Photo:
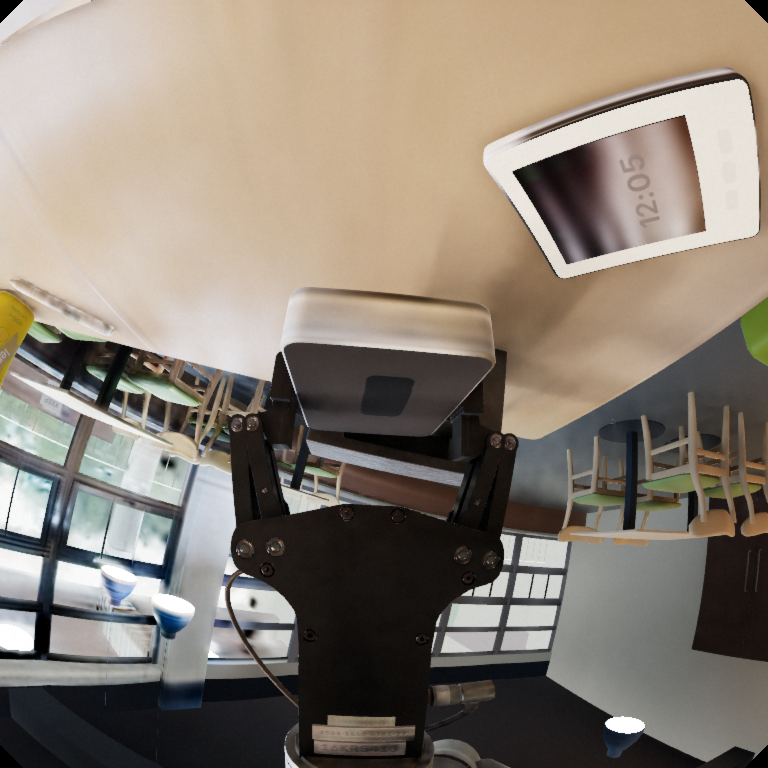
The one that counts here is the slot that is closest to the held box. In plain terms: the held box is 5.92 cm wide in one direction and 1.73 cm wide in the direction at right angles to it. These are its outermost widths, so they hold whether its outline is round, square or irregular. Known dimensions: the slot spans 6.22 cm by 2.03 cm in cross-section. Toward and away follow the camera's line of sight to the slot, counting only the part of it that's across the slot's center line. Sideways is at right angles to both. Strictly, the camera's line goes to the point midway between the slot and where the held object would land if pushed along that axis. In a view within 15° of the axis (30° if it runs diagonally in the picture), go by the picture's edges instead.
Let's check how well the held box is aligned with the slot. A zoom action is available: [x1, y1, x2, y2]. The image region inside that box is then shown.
[220, 170, 590, 540]
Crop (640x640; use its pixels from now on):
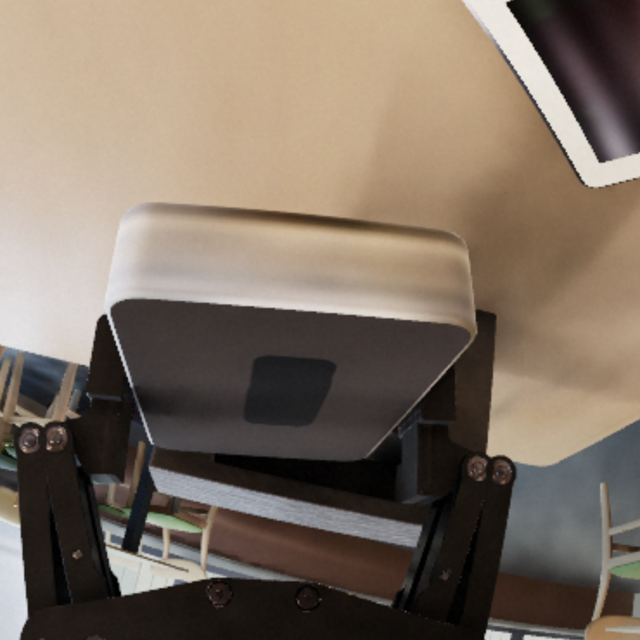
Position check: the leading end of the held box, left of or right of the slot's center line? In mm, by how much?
19.4 mm left
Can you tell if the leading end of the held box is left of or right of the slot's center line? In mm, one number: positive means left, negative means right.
+19.4
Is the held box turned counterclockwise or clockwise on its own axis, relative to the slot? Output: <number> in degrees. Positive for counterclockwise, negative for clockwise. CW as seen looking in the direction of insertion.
+9
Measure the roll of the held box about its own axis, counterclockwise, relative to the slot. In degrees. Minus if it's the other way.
+9
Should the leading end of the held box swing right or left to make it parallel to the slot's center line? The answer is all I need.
Left
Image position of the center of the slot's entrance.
(324, 451)
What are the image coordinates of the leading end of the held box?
(259, 427)
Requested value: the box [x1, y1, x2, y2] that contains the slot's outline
[209, 394, 430, 507]
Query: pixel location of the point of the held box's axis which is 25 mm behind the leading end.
(267, 397)
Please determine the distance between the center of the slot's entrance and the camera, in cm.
18.0 cm
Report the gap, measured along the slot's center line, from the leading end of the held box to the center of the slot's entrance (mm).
2.7
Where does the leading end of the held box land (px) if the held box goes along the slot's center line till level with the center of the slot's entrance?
(258, 429)
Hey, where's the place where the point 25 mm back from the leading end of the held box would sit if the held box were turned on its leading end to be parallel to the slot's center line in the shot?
(269, 399)
